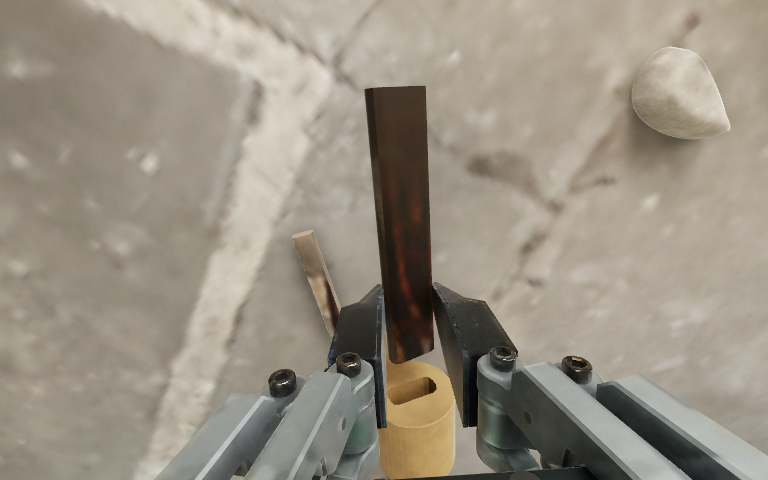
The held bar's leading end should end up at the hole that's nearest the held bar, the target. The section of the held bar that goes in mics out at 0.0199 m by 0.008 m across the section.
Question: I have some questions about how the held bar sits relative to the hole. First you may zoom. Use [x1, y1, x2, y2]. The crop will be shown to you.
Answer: [280, 190, 560, 470]
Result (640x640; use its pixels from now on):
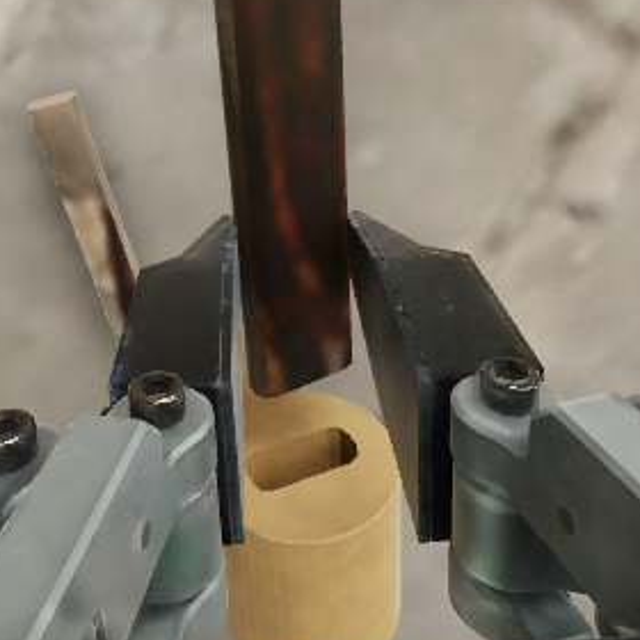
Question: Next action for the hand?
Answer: Twist the held bar 6.3° clockwise, as seen from its back end. Then slide it straight in.
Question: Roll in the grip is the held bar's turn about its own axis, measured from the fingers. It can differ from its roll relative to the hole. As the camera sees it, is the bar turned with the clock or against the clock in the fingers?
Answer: against
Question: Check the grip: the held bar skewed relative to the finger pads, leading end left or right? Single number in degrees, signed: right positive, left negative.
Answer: 1.0
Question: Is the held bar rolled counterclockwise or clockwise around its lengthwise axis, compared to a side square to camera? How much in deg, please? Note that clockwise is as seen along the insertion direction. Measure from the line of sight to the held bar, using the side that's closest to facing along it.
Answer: counterclockwise, 28.7°
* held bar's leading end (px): (300, 370)
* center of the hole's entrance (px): (301, 457)
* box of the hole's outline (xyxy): [245, 427, 358, 490]
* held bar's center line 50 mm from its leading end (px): (285, 112)
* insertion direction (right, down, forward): [0.07, 0.93, 0.35]
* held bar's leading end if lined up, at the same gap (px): (296, 369)
